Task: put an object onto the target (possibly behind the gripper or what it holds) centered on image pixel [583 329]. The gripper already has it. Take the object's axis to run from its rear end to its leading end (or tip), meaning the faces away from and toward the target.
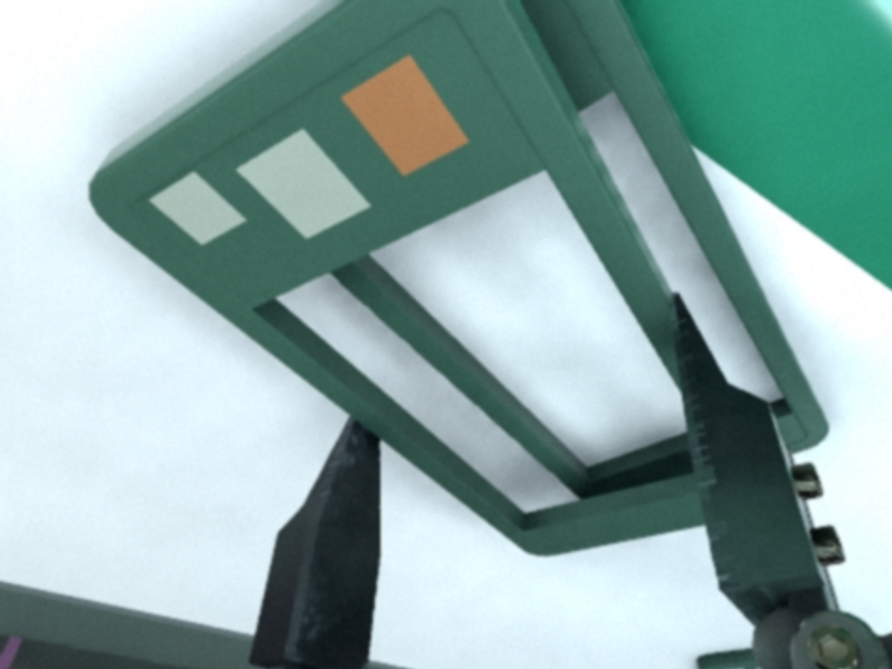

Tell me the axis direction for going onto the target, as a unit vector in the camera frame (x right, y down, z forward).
[0.00, -0.74, 0.67]
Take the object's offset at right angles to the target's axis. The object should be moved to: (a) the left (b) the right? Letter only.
b
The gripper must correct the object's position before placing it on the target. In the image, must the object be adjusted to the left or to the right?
To the right
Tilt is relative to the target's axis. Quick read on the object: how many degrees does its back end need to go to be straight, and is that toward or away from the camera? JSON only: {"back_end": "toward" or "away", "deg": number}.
{"back_end": "toward", "deg": 3}
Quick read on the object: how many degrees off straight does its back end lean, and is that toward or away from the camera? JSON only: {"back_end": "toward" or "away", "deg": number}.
{"back_end": "away", "deg": 3}
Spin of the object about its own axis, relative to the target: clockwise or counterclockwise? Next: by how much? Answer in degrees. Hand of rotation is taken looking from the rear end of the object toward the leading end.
Clockwise, 4 degrees
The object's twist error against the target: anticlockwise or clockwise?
The twist error is clockwise.
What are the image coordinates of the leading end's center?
x=515, y=369
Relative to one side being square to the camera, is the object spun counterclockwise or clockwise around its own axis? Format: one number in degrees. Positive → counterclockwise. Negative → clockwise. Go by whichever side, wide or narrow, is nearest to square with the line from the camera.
29
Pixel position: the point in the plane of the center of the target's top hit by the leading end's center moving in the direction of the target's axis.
x=513, y=332
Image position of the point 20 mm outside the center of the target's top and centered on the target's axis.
x=592, y=394
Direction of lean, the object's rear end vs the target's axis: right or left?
Left
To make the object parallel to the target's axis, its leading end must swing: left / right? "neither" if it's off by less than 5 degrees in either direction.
neither
